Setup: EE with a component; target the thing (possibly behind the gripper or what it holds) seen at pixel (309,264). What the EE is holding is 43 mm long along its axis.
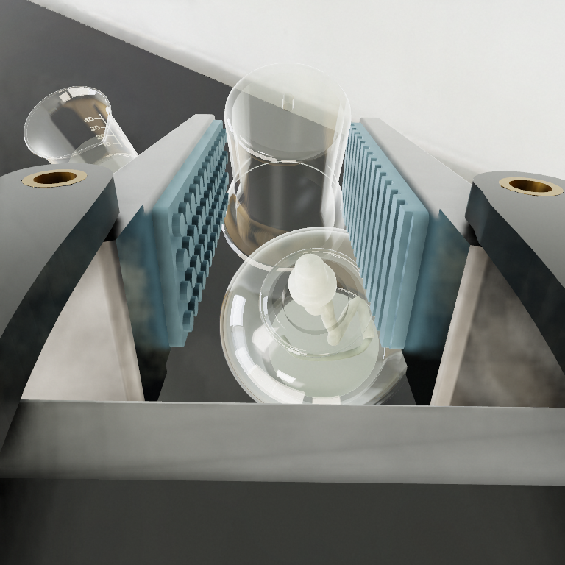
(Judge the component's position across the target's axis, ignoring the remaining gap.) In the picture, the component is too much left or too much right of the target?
Too much left
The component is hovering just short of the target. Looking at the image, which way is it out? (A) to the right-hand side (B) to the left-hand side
B
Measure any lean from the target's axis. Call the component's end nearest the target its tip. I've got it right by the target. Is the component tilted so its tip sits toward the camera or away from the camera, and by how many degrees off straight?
Tip away from the camera, 2°
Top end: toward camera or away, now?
toward
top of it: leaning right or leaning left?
right
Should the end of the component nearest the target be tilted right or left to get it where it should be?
right
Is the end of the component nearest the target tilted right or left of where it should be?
left
